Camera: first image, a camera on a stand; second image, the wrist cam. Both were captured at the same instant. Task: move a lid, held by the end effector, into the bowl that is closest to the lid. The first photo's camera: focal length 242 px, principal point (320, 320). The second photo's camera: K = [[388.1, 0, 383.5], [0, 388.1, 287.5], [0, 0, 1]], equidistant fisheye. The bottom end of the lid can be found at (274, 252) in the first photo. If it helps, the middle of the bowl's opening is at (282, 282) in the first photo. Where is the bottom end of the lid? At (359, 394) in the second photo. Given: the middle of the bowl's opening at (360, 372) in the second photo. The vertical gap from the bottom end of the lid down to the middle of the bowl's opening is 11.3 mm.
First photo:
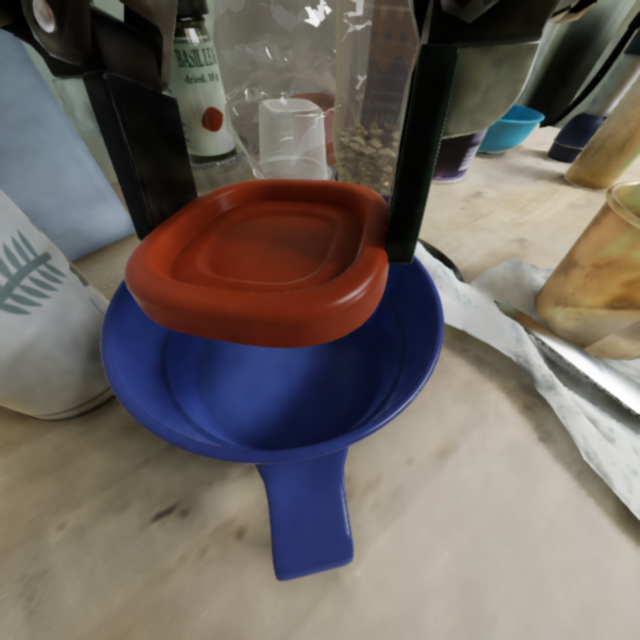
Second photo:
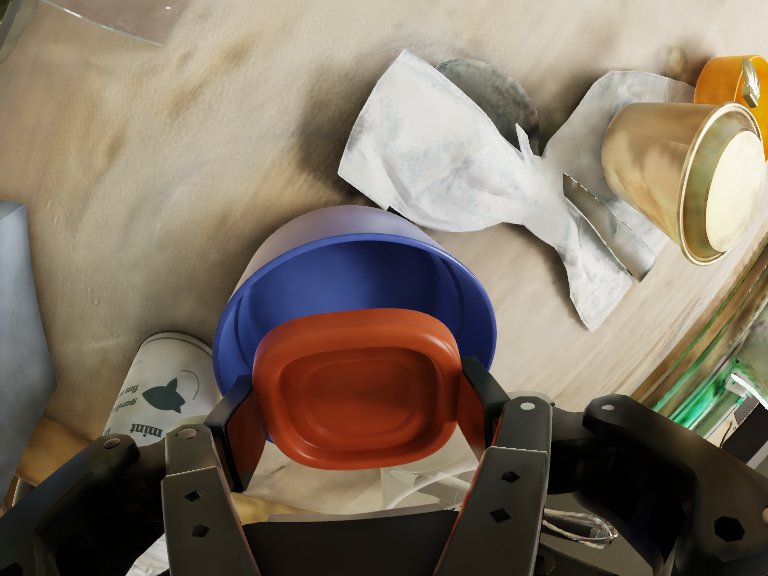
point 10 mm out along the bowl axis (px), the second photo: (364, 392)
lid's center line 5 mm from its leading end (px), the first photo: (271, 237)

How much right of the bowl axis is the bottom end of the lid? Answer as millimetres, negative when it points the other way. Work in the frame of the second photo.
-1.8

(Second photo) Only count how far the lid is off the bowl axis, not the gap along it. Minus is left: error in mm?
-1.8 mm

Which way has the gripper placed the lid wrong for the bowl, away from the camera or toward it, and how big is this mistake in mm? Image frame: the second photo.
Toward the camera, 0.8 mm.

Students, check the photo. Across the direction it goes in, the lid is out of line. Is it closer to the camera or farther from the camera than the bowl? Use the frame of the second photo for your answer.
Closer
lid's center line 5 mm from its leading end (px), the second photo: (360, 404)
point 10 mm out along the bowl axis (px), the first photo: (280, 258)
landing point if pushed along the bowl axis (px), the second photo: (355, 372)
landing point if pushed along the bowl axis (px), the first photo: (278, 280)
